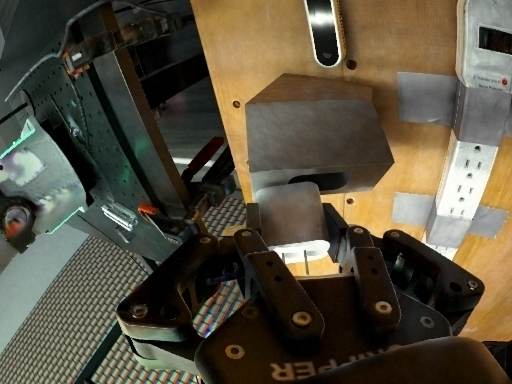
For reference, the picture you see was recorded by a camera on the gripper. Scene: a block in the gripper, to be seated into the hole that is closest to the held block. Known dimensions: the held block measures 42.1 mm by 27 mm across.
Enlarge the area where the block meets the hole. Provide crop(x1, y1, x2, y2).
crop(220, 120, 430, 330)
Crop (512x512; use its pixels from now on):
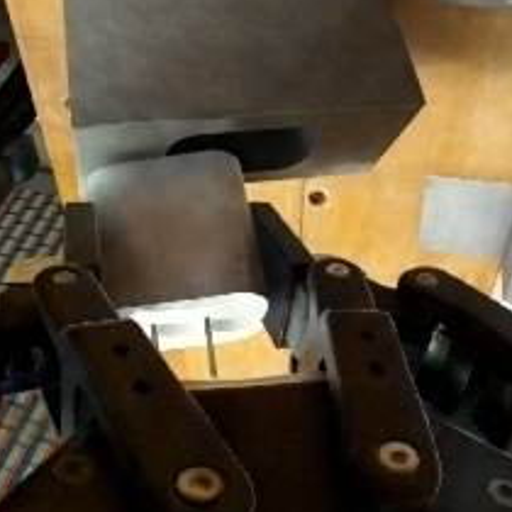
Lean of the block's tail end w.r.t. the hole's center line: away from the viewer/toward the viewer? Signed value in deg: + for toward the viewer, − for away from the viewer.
+15.2
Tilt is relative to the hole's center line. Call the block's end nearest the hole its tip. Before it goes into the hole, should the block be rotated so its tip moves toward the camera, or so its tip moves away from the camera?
It should be rotated so its tip moves toward the camera.
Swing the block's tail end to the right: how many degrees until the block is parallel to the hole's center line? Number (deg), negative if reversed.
-0.9
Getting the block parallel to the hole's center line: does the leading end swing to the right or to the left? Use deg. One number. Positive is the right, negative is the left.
+0.9
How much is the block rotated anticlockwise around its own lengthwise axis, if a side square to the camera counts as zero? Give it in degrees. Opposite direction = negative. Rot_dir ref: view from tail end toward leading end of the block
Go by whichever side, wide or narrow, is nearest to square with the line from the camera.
+1.6
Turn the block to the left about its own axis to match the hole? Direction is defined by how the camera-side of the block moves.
no
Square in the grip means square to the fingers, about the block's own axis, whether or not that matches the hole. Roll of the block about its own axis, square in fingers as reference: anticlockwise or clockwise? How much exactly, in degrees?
anticlockwise, 13.6°
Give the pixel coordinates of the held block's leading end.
(164, 188)
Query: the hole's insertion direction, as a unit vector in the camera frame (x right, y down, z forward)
[-0.07, -0.91, 0.40]
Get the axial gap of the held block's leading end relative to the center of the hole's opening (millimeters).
7.3 mm
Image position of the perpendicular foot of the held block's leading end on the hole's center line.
(245, 177)
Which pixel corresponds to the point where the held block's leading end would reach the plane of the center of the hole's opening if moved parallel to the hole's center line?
(161, 163)
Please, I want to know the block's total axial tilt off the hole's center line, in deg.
15.2°
